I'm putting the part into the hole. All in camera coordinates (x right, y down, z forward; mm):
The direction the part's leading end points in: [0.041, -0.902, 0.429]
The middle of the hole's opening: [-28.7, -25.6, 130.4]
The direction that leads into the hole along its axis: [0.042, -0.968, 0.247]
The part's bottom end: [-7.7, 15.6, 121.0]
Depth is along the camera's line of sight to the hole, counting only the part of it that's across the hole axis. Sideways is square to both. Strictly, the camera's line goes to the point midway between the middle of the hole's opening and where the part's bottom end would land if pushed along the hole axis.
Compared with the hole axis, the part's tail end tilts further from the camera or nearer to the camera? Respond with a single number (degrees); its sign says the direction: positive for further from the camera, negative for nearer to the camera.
-11
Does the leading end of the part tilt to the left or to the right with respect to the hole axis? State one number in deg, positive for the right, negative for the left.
+2
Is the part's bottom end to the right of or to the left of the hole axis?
Right
